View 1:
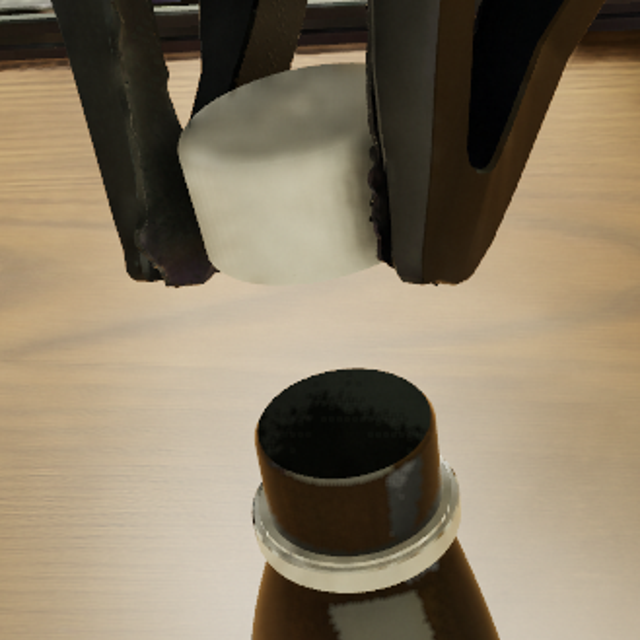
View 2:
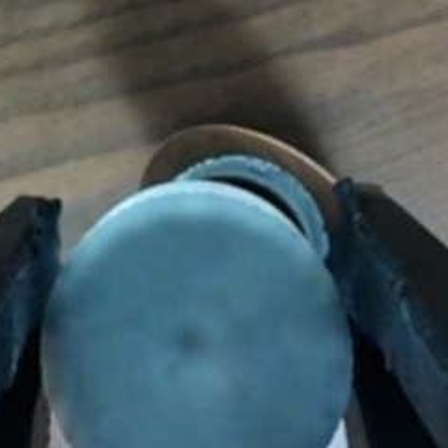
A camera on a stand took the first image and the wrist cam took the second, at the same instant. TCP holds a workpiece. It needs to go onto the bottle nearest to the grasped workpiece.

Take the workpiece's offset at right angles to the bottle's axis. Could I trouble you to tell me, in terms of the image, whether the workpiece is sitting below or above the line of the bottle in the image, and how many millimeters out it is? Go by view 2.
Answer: Below, 2.2 mm
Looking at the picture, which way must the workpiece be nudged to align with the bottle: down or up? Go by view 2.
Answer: Up
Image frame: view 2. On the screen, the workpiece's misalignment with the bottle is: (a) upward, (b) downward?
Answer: (b) downward
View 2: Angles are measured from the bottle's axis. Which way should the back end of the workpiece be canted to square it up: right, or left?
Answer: It should be canted left.
